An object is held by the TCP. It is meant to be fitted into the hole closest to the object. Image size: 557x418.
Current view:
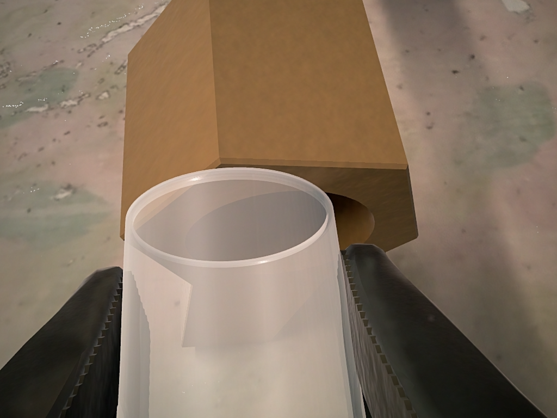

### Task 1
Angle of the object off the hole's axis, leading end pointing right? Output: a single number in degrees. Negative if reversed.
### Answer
+1
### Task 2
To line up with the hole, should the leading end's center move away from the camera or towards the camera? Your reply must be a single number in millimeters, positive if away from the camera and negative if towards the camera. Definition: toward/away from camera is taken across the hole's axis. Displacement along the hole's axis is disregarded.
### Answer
+19.1
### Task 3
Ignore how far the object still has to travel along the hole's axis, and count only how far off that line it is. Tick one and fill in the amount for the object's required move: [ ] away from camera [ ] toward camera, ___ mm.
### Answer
Away from camera, 19.1 mm
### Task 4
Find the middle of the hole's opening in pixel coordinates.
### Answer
[280, 239]
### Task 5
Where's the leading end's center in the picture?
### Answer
[231, 223]
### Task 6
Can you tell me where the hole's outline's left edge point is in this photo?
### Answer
[186, 249]
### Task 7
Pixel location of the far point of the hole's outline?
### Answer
[281, 272]
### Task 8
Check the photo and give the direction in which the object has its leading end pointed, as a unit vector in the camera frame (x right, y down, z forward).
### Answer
[-0.09, -0.87, 0.48]
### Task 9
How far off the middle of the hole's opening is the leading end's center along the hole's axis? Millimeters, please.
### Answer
5.9 mm
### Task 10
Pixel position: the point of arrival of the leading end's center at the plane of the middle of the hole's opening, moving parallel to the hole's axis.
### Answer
[229, 183]
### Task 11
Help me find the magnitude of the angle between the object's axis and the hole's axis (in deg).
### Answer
1
